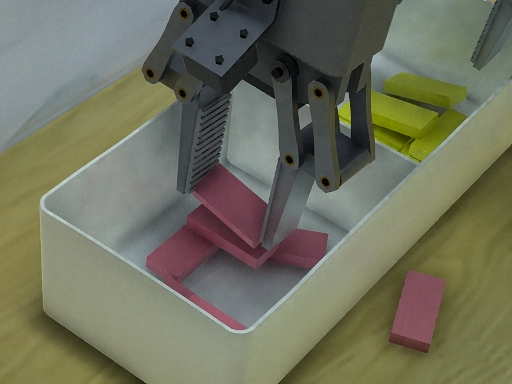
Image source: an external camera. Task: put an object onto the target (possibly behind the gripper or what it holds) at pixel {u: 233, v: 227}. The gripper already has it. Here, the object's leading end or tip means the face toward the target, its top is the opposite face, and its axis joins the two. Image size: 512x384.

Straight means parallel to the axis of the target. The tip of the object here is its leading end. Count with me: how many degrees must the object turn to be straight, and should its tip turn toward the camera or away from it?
16.0 degrees, toward the camera.

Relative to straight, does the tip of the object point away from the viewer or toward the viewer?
away

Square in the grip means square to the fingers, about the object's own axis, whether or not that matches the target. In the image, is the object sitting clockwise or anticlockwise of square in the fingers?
clockwise

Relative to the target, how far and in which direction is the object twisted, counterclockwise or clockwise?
It's twisted 9.3° clockwise.

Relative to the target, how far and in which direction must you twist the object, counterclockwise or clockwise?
Twist it 9.3° counterclockwise.

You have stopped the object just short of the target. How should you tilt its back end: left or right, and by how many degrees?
Right, 9.3°

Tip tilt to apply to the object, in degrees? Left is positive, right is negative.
+9.3°

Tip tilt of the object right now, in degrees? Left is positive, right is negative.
-9.3°
